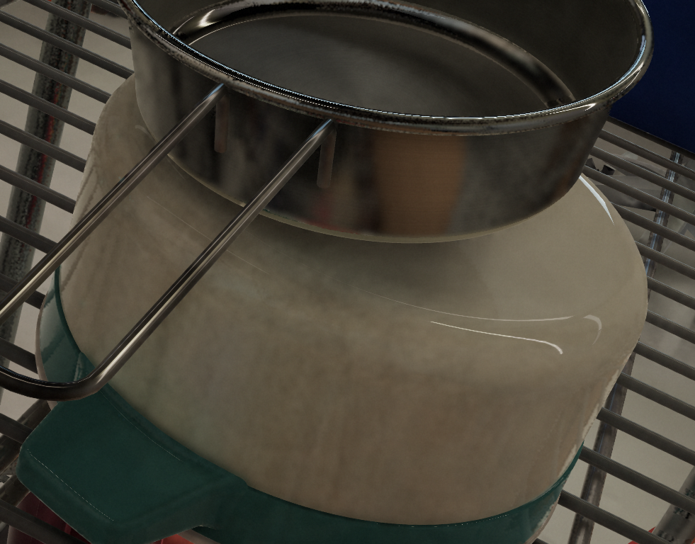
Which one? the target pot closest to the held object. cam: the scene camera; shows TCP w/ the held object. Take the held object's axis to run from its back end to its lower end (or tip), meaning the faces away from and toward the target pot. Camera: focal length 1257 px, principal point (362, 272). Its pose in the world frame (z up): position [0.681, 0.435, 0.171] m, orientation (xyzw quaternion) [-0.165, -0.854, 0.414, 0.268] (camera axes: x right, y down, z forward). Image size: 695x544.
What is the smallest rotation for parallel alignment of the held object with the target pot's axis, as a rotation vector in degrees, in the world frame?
[-1, -11, 0]
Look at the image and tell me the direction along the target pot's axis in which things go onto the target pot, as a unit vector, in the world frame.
[0.00, 0.00, -1.00]
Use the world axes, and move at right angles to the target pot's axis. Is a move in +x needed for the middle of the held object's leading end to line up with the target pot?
No
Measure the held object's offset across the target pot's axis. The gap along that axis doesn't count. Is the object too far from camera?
No
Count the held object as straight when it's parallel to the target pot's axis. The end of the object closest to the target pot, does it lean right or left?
It leans right.
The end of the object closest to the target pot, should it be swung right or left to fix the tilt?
It should be swung left.
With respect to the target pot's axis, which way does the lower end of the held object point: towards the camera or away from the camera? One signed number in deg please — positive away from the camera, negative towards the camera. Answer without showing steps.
6.9
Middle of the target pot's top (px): (395, 167)
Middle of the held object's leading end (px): (363, 114)
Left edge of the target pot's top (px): (148, 70)
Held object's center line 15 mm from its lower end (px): (374, 46)
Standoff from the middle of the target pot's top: 12.8 mm
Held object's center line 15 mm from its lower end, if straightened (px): (388, 46)
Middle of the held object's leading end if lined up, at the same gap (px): (416, 114)
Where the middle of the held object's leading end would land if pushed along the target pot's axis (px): (342, 169)
